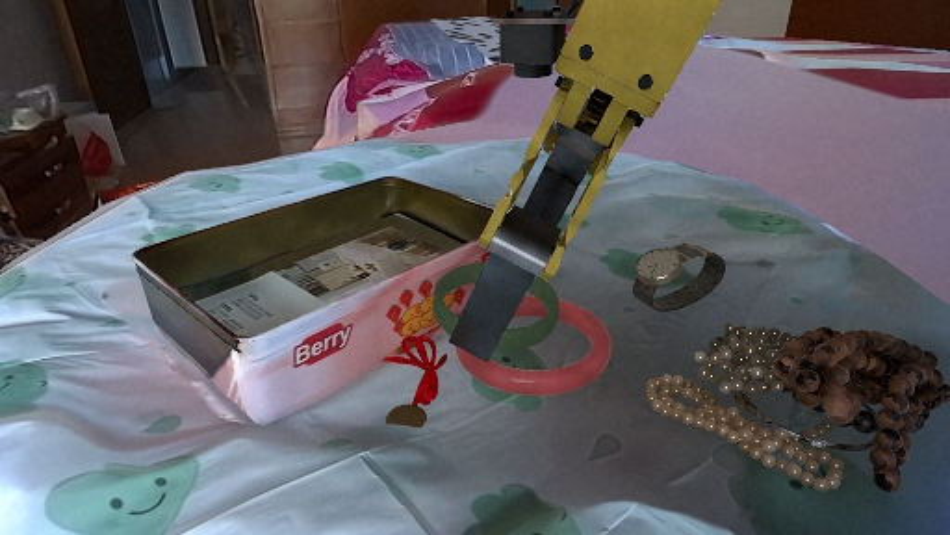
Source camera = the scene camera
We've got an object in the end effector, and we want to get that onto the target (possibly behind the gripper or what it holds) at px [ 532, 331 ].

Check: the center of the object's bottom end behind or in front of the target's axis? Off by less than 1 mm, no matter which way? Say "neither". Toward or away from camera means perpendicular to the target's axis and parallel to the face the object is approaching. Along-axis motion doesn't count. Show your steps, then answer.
Bottom at (494,312), target at (532,331)
Gap along the axis ≈ 7.4 mm
Pushed straight on, it lands at (494,324)
Its miss has a component of 6.4 px away from the viewer
Scale that way ≈ 0.98 px/mm
Offset = 6.4 / 0.98 = 6.5 mm
Answer: behind
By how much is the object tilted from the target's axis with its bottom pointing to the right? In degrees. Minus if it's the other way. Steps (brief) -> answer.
Bottom at (494,312)
10 mm back along its center line: (496,297)
If it were straight, that would be at (494,297)
The difference has a component of 2.0 px to the right
At about 1.83 px/mm, that's 2.0 / 1.83 = 1.1 mm
Its top leans asin(1.1 / 10) = 6° that way, so its bottom points to the left
Answer: -6
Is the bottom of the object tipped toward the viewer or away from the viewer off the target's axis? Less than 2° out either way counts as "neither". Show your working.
If it were straight, the object would be seen about 59° from end-on
It's seen about 55° from end-on
Its top leans 59 - 55 = 4° toward the viewer, so its bottom points away from the viewer
Answer: away
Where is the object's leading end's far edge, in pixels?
(497,280)
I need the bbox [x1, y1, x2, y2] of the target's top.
[458, 294, 607, 377]
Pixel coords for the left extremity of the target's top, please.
(457,329)
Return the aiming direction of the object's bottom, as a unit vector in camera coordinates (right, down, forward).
[-0.09, 0.85, 0.52]
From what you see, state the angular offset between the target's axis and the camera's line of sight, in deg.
57
